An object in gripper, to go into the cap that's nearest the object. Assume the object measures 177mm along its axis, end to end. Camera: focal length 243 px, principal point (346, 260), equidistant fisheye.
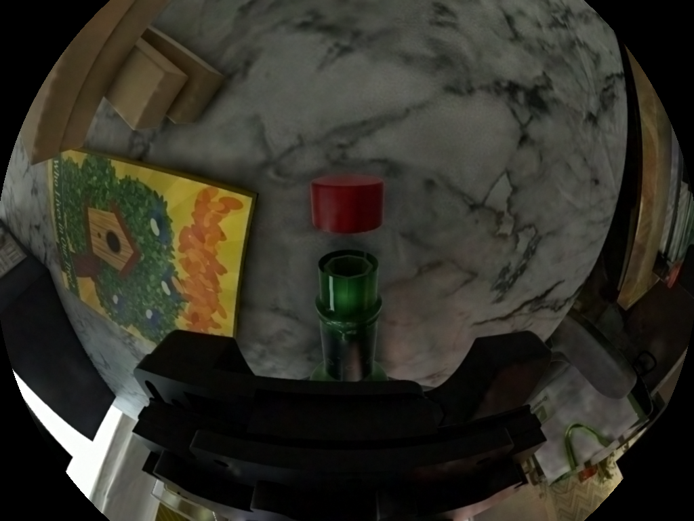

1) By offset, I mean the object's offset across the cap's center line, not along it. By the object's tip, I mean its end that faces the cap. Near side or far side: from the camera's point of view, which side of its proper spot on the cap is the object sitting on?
Far side
